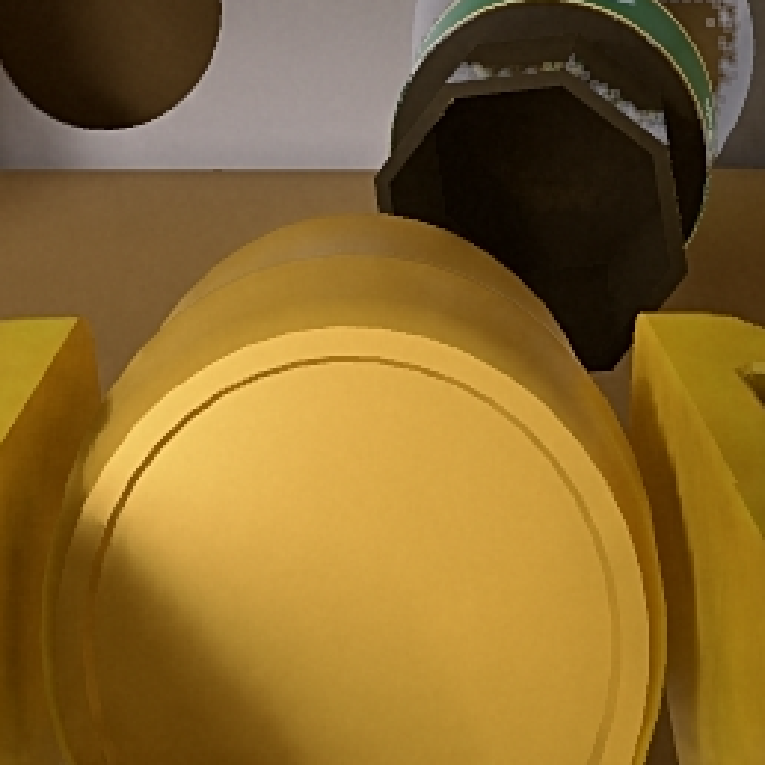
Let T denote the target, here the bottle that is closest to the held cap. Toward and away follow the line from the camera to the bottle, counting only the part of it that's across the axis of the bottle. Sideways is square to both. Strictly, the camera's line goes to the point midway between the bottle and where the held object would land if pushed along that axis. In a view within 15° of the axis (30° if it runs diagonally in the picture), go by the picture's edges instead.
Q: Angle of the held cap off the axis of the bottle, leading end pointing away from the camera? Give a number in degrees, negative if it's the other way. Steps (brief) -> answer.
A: Leading end at (361,451)
30 mm back along its center line: (352,607)
If it were straight, that would be at (258,672)
The difference has a component of 95.3 px closer to the camera
At about 18.72 px/mm, that's 95.3 / 18.72 = 5.1 mm
Its rear end leans asin(5.1 / 30) = 10° that way, so its leading end points farther from the camera
So: 10
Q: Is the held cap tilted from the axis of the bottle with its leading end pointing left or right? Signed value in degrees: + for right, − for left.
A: -6
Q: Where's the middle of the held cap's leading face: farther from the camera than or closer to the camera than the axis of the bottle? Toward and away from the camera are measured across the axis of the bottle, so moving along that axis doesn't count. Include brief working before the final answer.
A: Leading end at (361,451), bottle at (527,224)
Gap along the axis ≈ 25.3 mm
Pushed straight on, it lands at (412,341)
Its miss has a component of 154.6 px farther from the camera
Scale that way ≈ 11.12 px/mm
Offset = 154.6 / 11.12 = 13.9 mm
So: farther
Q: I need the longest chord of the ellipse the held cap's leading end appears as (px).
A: 490
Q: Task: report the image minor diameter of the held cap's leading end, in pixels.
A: 462
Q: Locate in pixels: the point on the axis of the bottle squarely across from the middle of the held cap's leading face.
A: (502,307)
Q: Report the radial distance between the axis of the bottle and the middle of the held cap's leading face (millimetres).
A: 15.0
